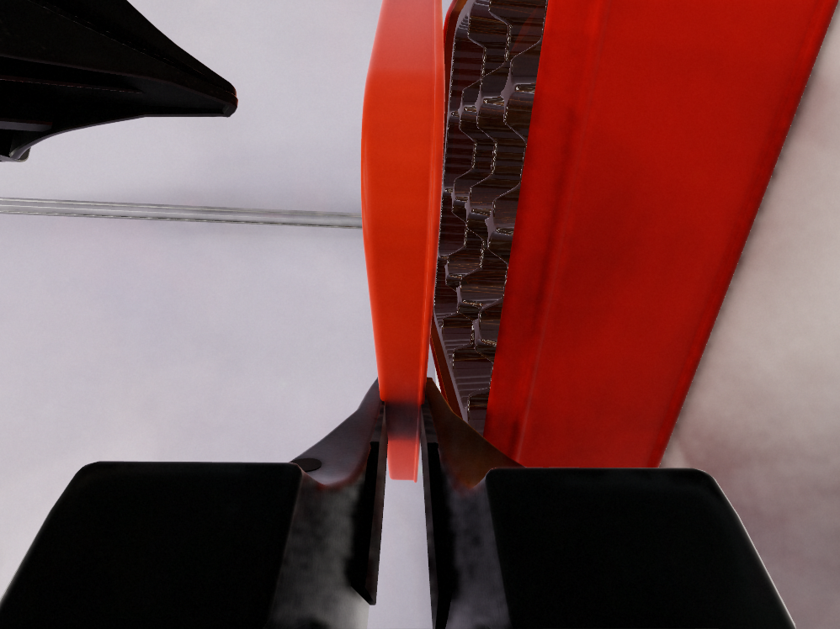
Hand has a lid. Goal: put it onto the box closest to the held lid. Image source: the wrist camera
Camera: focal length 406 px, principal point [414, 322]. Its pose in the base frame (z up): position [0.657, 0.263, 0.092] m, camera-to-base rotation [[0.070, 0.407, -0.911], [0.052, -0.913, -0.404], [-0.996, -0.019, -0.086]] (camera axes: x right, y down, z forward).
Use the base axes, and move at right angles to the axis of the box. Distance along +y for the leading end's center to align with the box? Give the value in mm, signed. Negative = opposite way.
7
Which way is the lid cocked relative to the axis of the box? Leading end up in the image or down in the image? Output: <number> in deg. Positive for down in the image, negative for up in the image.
-1
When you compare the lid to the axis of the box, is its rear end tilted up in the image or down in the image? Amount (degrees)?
down, 1 degree
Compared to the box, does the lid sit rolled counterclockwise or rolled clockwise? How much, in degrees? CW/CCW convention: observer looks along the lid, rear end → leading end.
clockwise, 30 degrees
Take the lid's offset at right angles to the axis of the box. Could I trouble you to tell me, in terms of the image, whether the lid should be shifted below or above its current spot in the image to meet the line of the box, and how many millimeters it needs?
Above, 7 mm
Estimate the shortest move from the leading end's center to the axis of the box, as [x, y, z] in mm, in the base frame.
[-1.9, 7.1, 0.0]
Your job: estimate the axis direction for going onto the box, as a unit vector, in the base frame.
[0.00, 0.00, -1.00]
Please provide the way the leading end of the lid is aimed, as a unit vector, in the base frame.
[0.08, 0.02, -1.00]
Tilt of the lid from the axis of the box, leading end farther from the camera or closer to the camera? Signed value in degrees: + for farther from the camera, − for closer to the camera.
-5
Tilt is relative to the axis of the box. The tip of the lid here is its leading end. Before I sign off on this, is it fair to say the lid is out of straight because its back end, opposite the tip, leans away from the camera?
Yes
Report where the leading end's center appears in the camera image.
[425, 223]
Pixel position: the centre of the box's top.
[453, 208]
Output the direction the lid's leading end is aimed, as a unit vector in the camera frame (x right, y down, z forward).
[1.00, 0.03, 0.00]
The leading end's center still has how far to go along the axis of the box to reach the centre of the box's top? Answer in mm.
12 mm
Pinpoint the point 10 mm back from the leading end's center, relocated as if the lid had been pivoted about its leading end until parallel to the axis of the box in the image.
[403, 222]
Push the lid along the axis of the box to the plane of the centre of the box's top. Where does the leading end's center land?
[452, 224]
